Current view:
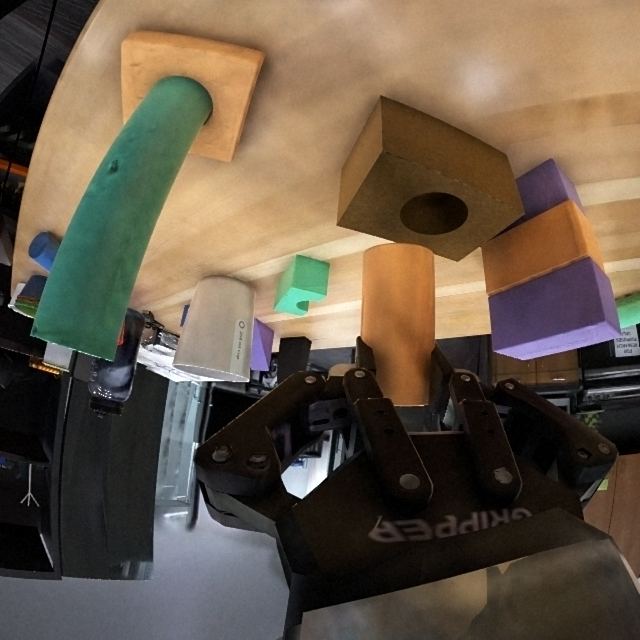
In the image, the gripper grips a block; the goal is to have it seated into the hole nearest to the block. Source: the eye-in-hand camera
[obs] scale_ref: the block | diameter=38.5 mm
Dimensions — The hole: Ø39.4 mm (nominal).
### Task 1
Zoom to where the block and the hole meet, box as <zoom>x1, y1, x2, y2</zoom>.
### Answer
<zoom>240, 160, 540, 460</zoom>
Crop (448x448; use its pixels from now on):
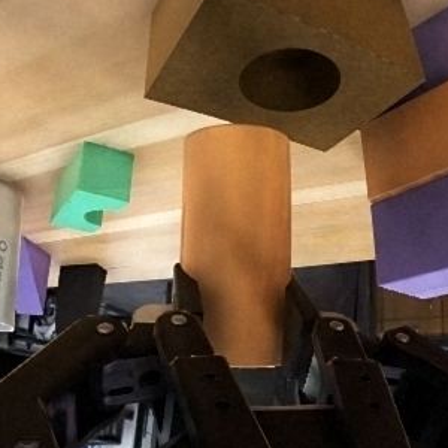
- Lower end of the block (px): [236, 142]
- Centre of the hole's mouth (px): [290, 82]
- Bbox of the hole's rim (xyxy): [238, 48, 340, 111]
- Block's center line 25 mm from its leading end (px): [236, 211]
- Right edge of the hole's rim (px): [341, 82]
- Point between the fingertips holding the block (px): [230, 290]
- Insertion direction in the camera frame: [0.10, -0.94, 0.32]
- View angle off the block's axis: 71°
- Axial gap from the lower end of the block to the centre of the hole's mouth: 25.2 mm
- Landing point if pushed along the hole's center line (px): [235, 86]

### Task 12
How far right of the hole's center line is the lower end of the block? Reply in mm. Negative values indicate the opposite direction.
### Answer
-20.8

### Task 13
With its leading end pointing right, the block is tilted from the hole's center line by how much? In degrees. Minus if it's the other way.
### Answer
1

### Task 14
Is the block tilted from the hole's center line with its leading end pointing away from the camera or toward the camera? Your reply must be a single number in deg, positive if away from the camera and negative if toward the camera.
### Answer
-12

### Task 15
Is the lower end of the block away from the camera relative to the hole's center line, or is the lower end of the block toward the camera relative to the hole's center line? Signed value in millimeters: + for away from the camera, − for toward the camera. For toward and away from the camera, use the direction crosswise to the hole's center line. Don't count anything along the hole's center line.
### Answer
1.2
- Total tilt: 12°
